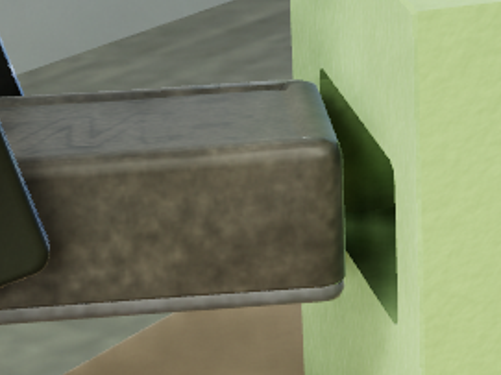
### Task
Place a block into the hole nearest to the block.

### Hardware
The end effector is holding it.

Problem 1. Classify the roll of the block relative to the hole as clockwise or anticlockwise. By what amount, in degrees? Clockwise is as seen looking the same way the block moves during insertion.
7 degrees anticlockwise
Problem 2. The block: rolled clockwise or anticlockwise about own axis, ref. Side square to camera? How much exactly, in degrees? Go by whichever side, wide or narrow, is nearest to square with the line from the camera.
16 degrees clockwise
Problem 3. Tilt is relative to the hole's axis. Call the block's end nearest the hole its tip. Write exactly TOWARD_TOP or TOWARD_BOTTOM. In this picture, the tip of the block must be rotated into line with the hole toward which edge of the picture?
TOWARD_TOP
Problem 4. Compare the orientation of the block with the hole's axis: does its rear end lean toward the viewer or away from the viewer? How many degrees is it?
8 degrees away
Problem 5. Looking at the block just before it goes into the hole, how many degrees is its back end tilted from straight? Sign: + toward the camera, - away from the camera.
-8°
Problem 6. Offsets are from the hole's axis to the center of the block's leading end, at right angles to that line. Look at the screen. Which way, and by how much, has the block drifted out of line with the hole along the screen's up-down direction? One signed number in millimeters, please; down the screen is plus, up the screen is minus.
-1.9 mm
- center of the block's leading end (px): (334, 185)
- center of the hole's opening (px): (357, 192)
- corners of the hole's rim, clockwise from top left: (318, 63), (394, 165), (398, 331), (324, 217)
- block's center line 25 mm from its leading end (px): (196, 194)
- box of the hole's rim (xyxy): [318, 63, 398, 331]
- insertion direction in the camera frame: [0.96, -0.12, 0.24]
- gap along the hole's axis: 4.1 mm
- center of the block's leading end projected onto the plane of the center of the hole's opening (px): (356, 182)
